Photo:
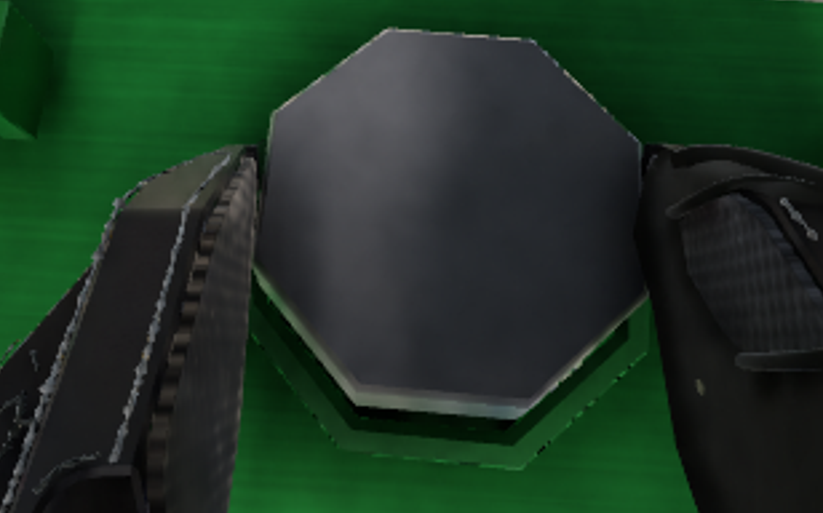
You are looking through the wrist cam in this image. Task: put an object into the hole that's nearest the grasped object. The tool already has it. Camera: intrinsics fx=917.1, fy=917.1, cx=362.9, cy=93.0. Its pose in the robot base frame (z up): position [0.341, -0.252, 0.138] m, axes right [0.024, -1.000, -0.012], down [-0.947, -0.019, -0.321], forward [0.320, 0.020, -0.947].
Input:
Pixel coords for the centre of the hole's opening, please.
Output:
[443, 244]
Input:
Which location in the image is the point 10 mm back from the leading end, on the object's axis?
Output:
[451, 203]
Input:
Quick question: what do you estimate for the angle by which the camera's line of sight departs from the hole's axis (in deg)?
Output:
10°
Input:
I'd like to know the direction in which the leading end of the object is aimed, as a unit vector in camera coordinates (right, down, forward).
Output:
[-0.01, 0.43, 0.90]
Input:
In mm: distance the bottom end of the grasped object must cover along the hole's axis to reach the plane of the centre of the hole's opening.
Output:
Can't tell exactly from nearly end-on: probably 4 to 17 mm. A side view would settle it.
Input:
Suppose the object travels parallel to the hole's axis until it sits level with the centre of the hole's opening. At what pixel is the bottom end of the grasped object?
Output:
[439, 239]
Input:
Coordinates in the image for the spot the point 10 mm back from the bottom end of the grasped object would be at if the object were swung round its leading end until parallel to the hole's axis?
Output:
[449, 214]
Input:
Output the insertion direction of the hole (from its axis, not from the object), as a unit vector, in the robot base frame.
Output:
[0.00, 0.00, -1.00]
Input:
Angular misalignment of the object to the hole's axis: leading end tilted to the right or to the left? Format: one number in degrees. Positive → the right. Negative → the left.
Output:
-1
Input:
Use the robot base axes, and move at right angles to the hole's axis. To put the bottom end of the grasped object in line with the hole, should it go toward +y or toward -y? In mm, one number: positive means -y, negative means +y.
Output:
+1
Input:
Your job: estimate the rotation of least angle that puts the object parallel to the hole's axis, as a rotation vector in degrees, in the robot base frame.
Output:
[-1, -7, 0]
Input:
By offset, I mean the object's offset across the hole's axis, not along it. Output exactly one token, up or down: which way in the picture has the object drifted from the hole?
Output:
up
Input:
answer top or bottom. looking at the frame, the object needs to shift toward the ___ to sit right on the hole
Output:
bottom
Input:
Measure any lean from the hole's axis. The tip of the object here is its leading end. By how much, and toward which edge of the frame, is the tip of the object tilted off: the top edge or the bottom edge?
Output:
7° toward the bottom edge
